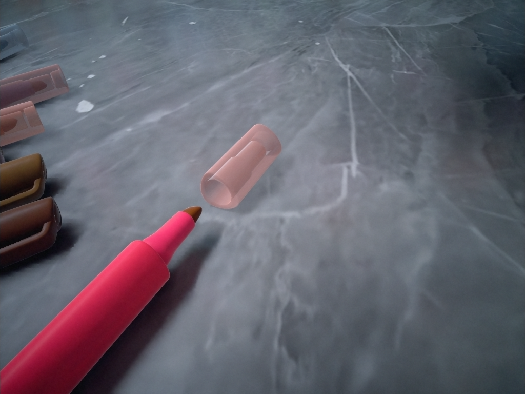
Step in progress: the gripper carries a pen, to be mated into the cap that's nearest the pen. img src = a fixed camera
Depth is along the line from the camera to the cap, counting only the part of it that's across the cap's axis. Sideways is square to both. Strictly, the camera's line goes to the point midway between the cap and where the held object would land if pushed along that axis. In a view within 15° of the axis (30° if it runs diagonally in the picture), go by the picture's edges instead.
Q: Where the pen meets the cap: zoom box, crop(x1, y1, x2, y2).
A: crop(110, 130, 240, 260)
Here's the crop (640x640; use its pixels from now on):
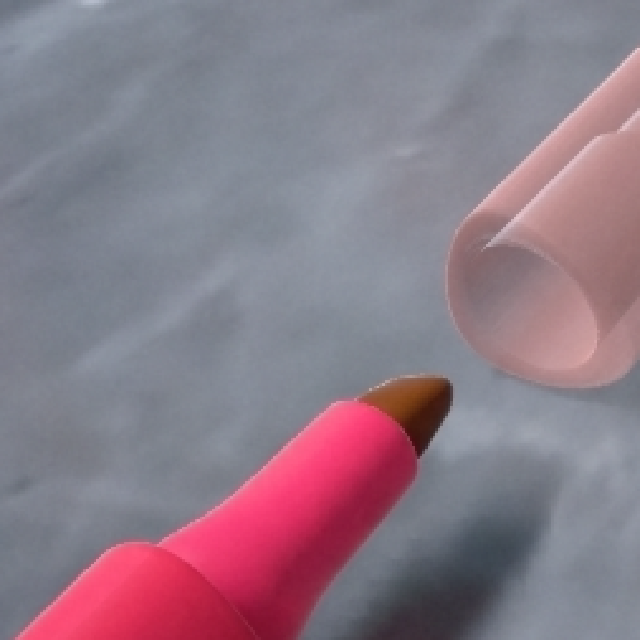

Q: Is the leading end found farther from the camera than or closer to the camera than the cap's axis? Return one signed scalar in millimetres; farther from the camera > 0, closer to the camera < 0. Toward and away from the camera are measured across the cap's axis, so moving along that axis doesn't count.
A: -1.7

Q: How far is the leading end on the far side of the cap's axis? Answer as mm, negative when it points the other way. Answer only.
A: -1.7

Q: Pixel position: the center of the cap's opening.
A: (529, 309)

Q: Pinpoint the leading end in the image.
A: (441, 378)

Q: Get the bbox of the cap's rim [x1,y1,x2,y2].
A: [466, 247, 594, 369]

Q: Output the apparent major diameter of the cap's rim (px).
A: 152 px

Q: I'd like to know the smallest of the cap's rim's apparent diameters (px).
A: 93 px

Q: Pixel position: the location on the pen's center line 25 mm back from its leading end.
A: (207, 626)

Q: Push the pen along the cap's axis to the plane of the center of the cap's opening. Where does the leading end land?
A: (526, 286)
